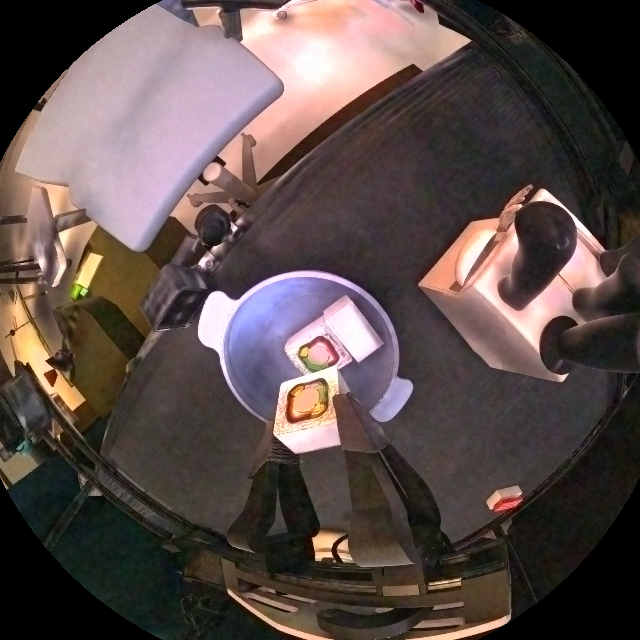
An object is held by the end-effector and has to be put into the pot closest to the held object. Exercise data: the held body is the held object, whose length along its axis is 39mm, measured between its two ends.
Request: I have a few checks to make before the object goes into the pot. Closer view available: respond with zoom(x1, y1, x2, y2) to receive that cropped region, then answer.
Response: zoom(150, 200, 450, 500)
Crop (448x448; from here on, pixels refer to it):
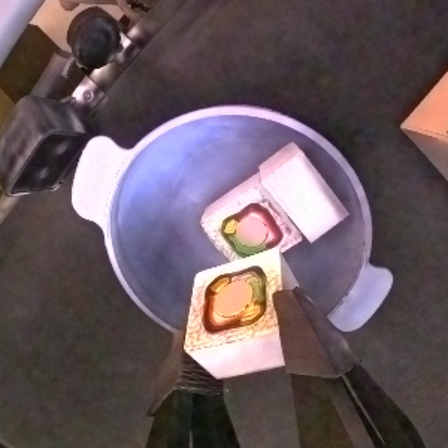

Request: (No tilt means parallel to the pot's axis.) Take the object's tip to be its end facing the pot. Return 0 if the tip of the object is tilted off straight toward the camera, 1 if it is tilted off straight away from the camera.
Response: 0

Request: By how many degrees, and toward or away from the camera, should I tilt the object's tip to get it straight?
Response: 14.7 degrees, away from the camera.

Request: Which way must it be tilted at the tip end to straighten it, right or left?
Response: right

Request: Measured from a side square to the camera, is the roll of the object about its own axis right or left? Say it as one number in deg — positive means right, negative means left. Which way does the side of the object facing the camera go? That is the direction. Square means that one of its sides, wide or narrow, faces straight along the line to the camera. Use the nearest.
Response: -25.9

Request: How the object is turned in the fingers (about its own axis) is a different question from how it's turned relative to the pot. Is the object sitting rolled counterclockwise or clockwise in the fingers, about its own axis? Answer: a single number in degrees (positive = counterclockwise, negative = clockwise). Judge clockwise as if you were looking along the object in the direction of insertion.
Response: -13.8

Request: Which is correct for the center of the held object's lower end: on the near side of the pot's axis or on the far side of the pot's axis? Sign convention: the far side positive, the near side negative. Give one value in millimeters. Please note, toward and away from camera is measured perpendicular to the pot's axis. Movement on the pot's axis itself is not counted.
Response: 7.8

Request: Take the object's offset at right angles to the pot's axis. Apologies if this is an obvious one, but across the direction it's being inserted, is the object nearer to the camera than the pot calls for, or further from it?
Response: further

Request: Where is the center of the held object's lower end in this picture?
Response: (247, 277)

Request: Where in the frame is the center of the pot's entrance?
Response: (235, 248)

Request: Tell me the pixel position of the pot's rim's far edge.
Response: (228, 346)

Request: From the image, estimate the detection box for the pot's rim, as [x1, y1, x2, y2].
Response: [111, 114, 363, 346]

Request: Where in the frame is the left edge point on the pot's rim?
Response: (109, 234)

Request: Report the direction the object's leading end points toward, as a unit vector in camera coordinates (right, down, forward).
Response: [0.00, -0.52, 0.85]

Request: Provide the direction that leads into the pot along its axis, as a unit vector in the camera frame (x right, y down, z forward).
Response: [0.01, -0.29, 0.96]

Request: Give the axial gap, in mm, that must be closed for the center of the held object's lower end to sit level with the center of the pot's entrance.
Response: 10.4 mm

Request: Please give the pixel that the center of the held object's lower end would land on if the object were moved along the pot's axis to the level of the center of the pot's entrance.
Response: (248, 265)
